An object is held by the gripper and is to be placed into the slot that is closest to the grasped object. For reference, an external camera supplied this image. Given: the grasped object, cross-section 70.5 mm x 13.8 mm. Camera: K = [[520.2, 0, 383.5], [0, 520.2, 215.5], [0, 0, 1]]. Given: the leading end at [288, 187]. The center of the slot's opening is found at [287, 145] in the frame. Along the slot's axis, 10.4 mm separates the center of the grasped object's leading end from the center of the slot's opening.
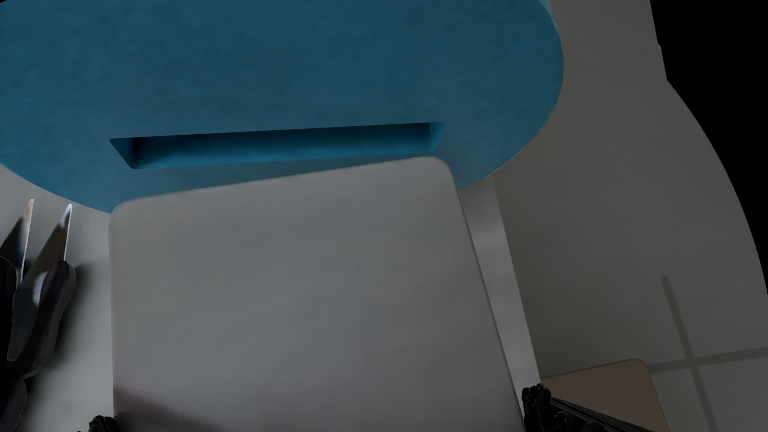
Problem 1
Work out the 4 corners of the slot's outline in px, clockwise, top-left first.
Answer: [107, 138], [447, 121], [434, 151], [131, 169]
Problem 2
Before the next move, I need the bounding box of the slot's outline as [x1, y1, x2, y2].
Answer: [107, 121, 447, 169]
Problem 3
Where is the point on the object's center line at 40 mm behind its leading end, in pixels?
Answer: [318, 374]
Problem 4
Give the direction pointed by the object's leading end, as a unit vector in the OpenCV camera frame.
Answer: [-0.21, -0.92, 0.34]
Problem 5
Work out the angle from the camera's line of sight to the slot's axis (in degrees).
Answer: 62 degrees
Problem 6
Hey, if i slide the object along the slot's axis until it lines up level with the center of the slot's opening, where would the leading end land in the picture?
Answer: [286, 145]
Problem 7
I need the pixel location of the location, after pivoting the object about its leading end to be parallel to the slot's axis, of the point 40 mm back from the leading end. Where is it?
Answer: [300, 377]
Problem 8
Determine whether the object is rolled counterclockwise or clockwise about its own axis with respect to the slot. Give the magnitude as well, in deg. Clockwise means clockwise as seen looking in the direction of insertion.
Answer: 0 degrees
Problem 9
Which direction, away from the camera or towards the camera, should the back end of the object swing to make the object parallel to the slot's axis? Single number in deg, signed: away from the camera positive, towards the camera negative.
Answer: 1
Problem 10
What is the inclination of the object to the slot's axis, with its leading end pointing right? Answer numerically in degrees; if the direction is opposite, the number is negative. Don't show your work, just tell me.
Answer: -5
